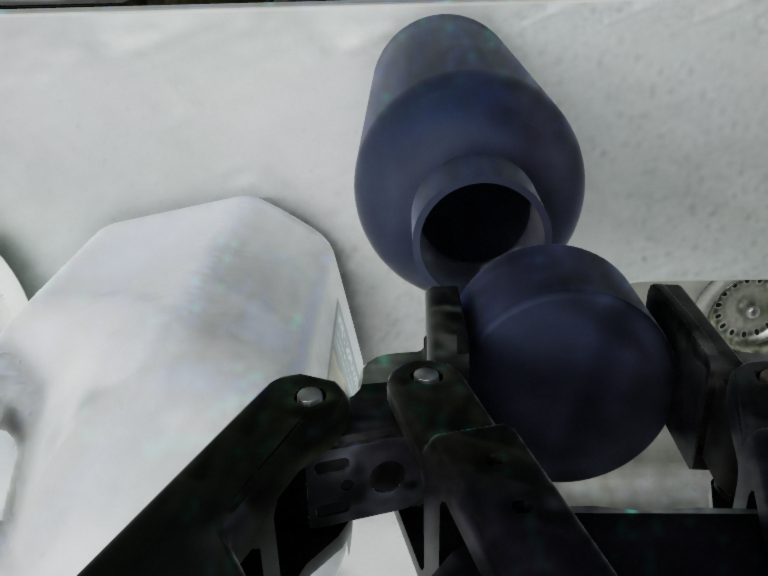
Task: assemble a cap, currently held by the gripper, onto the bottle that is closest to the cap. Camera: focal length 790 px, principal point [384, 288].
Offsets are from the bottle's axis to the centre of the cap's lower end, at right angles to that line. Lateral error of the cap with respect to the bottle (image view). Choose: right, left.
Right
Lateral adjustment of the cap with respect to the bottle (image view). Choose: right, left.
Left
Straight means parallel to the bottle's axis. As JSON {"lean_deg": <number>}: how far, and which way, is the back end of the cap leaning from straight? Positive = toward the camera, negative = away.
{"lean_deg": 2}
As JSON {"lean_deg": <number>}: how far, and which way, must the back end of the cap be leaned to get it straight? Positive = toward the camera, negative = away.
{"lean_deg": -2}
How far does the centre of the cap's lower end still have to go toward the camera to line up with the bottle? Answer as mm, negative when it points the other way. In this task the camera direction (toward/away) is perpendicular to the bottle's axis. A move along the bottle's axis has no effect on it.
11
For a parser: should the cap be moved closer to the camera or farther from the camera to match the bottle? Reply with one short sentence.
It should be moved closer to the camera.
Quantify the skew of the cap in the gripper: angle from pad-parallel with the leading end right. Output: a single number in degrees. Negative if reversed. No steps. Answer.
0
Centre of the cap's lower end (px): [544, 331]
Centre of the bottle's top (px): [482, 242]
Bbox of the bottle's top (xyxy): [412, 175, 552, 305]
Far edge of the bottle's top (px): [500, 303]
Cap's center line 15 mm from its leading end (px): [555, 363]
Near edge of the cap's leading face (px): [519, 246]
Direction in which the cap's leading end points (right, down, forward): [0.03, -0.38, 0.92]
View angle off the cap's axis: 27°
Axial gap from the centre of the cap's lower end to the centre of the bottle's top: 35 mm
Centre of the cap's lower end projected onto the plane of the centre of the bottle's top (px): [522, 269]
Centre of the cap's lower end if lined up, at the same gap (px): [496, 301]
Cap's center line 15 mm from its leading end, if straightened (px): [555, 365]
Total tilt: 2°
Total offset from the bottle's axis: 13 mm
